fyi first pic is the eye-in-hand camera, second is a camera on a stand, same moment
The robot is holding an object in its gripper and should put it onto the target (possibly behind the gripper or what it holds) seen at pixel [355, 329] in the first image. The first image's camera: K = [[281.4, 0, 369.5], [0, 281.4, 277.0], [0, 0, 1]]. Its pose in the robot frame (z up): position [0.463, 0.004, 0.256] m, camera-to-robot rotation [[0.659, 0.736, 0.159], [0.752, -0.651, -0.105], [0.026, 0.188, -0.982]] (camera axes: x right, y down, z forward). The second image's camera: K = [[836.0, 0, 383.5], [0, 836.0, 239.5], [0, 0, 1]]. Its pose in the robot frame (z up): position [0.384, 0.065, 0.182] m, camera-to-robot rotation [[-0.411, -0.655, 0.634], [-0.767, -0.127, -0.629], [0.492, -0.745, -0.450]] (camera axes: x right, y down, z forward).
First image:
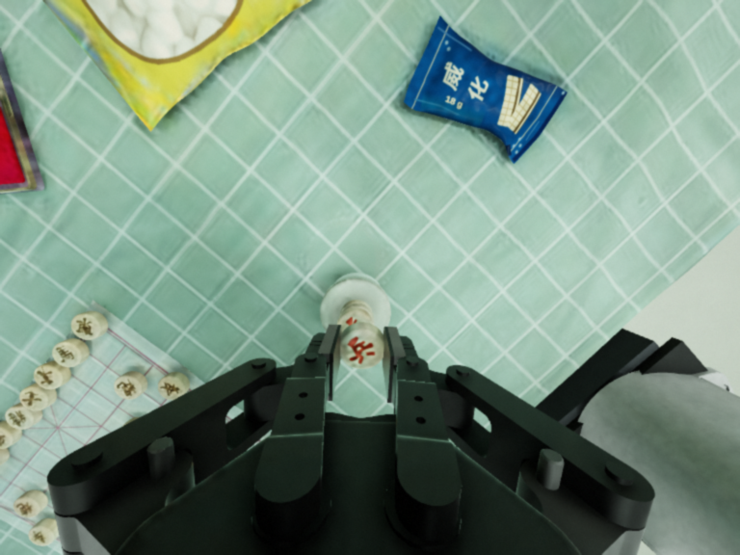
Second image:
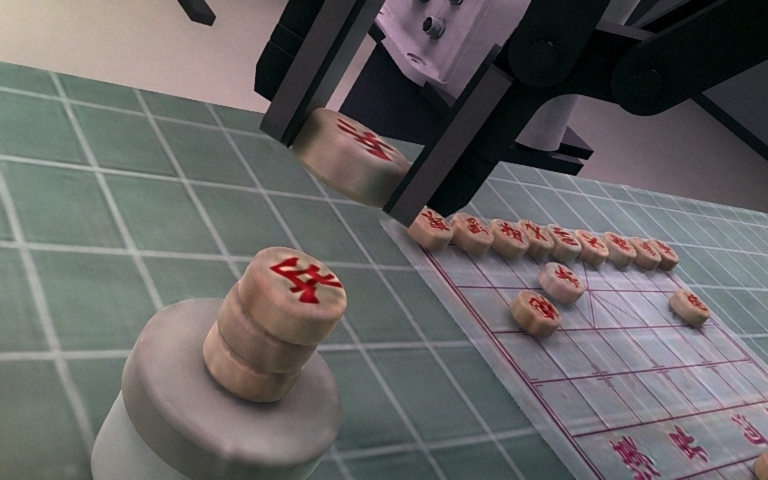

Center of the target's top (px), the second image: [302, 279]
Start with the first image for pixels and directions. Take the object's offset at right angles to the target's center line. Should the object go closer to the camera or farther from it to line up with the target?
Farther
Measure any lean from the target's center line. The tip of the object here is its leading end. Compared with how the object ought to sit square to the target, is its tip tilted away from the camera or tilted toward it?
Toward it
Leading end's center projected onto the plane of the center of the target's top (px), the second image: [278, 277]
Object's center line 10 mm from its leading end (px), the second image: [364, 137]
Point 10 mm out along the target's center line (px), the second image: [322, 248]
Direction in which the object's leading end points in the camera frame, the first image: [-0.01, -0.35, 0.94]
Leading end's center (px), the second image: [339, 176]
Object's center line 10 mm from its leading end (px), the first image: [361, 351]
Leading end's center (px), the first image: [362, 340]
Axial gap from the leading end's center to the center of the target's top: 30.0 mm
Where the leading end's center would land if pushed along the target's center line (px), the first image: [362, 322]
